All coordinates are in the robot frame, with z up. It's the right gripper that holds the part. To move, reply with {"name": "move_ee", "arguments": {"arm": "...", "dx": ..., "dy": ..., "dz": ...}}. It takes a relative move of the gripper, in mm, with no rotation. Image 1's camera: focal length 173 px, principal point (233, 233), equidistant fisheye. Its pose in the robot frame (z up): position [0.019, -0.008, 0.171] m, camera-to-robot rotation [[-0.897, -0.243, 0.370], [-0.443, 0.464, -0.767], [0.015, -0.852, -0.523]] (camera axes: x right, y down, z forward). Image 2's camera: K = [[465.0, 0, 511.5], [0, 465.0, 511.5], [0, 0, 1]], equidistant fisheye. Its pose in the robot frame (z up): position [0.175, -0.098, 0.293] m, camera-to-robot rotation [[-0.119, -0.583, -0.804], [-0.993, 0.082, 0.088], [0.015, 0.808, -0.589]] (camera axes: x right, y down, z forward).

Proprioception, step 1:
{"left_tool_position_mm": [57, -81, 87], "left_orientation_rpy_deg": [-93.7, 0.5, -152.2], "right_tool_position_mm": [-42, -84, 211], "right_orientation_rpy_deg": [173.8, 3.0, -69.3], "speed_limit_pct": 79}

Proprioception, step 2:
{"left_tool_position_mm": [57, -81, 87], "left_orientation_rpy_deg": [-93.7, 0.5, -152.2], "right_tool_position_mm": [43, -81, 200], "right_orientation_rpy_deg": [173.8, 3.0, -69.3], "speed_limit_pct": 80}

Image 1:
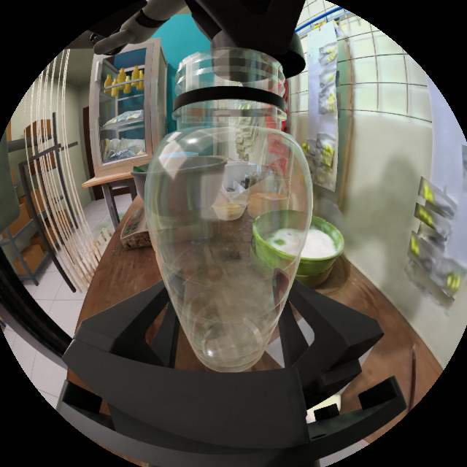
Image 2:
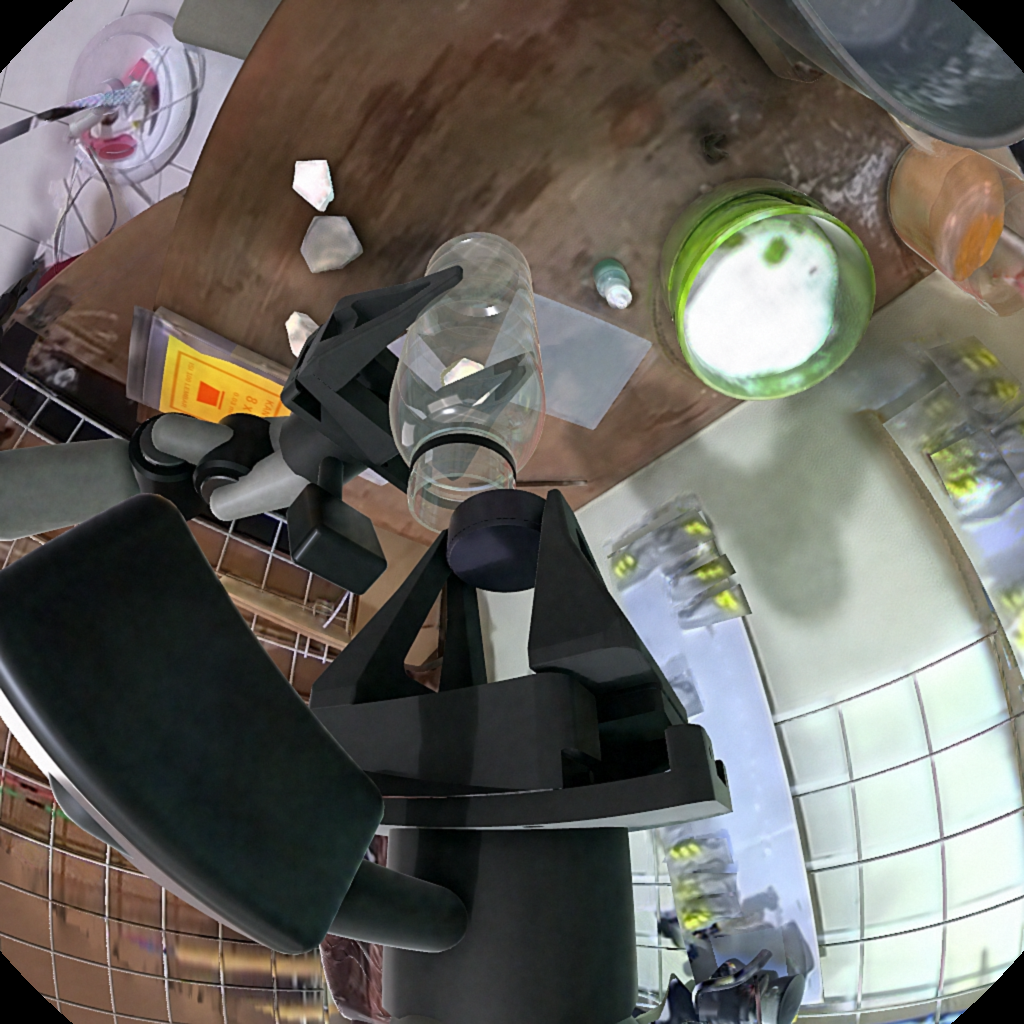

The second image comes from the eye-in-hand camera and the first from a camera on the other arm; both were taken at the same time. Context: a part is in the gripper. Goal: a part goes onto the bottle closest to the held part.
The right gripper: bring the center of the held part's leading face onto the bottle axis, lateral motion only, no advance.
{"name": "move_ee", "arguments": {"arm": "right", "dx": 6, "dy": 15, "dz": 0}}

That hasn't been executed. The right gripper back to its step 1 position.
{"name": "move_ee", "arguments": {"arm": "right", "dx": -85, "dy": -3, "dz": 11}}

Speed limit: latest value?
80%

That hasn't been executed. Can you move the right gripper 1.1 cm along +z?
{"name": "move_ee", "arguments": {"arm": "right", "dx": 0, "dy": 0, "dz": 11}}
